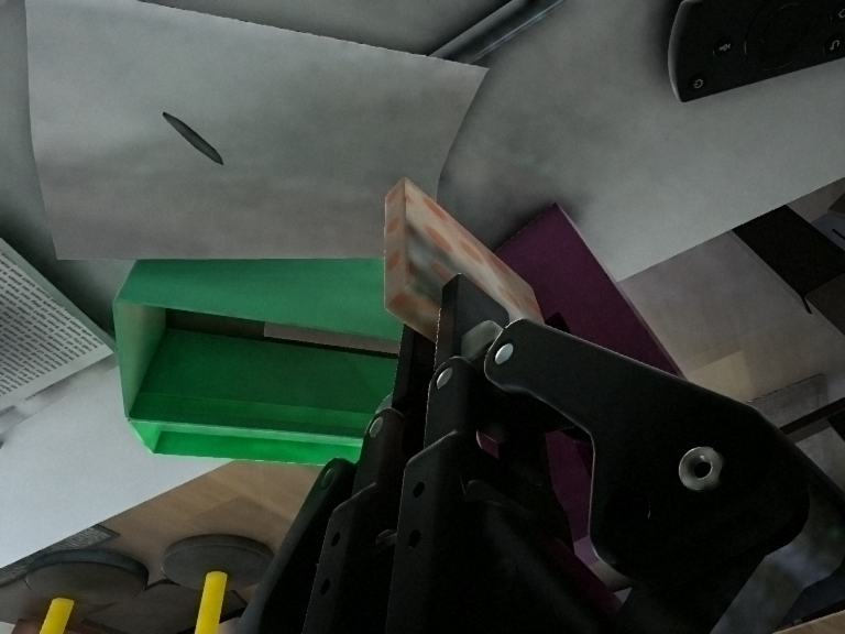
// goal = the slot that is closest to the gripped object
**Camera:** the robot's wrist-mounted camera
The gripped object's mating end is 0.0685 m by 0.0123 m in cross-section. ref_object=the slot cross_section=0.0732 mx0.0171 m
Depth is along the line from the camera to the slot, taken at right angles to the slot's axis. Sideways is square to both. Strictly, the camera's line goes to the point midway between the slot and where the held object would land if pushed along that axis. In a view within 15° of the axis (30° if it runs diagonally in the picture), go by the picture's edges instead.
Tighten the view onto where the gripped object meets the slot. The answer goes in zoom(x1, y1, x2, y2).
zoom(240, 160, 670, 590)
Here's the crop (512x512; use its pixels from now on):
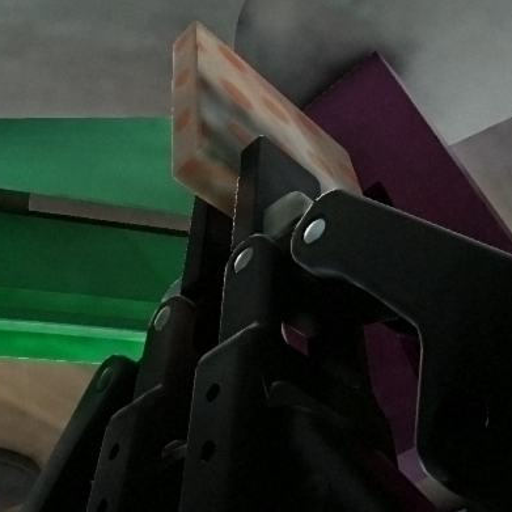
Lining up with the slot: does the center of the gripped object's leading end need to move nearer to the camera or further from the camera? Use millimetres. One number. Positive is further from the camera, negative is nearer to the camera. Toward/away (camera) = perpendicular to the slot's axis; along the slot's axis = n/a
-13.9
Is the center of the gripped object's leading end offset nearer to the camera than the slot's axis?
no
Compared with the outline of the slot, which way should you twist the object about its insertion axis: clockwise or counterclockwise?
Twist it counterclockwise.
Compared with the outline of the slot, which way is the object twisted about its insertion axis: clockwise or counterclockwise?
It's twisted clockwise.
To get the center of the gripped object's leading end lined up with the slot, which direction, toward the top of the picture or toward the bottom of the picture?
down
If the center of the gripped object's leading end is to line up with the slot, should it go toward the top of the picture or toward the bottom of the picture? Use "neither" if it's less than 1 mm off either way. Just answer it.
down
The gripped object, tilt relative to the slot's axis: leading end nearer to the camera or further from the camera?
nearer
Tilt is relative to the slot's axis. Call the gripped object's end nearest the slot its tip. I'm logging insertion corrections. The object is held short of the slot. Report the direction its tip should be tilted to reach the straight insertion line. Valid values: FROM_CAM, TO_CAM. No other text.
FROM_CAM
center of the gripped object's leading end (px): (357, 224)
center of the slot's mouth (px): (396, 268)
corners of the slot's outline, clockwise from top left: (341, 207), (379, 179), (472, 351), (418, 382)
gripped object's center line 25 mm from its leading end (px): (304, 187)
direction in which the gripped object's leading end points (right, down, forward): [0.75, 0.49, 0.45]
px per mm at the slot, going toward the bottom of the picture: 3.2
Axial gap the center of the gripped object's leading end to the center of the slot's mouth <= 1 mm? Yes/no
no
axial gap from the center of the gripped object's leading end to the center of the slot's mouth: 11.6 mm
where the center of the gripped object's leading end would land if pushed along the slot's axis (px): (376, 240)
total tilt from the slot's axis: 6 degrees
